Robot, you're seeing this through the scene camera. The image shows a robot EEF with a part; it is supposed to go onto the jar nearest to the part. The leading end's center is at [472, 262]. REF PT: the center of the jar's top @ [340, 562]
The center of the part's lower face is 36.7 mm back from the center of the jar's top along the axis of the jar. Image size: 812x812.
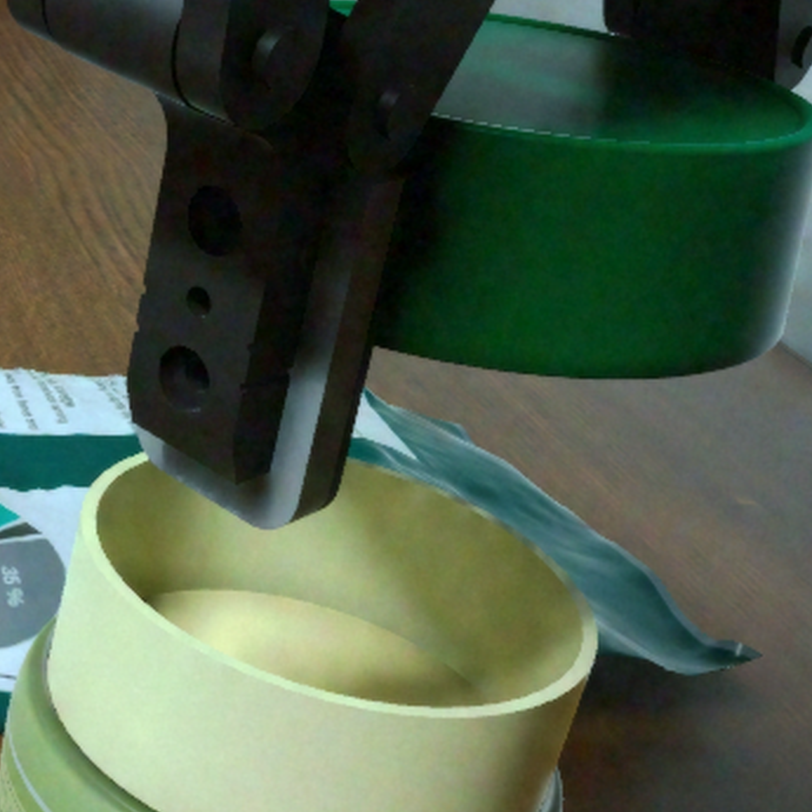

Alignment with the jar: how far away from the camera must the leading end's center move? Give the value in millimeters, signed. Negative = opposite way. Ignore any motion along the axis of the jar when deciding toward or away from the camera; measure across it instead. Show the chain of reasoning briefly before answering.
Leading end at [472, 262], jar at [340, 562]
Gap along the axis ≈ 36.7 mm
Pushed straight on, it lands at [388, 545]
Its miss has a component of 29.8 px away from the camera
Scale that way ≈ 3.71 px/mm
Offset = 29.8 / 3.71 = 8.0 mm
=> -8.0
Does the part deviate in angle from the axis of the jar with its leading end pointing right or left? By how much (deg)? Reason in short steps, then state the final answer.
Leading end at [472, 262]
20 mm back along its center line: [505, 87]
If it were straight, that would be at [524, 91]
The difference has a component of 19.1 px left
At about 9.3 px/mm, that's 19.1 / 9.3 = 2.1 mm
Its upper end leans asin(2.1 / 20) = 6° that way, so its leading end points right
=> Right, 6°
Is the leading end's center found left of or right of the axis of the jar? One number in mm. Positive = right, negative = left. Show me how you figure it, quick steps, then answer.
Leading end at [472, 262], jar at [340, 562]
Gap along the axis ≈ 36.7 mm
Pushed straight on, it lands at [388, 545]
Its miss has a component of 41.0 px right
Scale that way ≈ 8.49 px/mm
Offset = 41.0 / 8.49 = 4.8 mm
=> 4.8
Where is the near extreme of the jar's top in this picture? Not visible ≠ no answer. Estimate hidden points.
[298, 694]
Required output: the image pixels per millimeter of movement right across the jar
8.6
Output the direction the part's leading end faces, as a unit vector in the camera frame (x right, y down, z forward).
[-0.12, 0.92, 0.38]
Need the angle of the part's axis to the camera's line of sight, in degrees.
73°
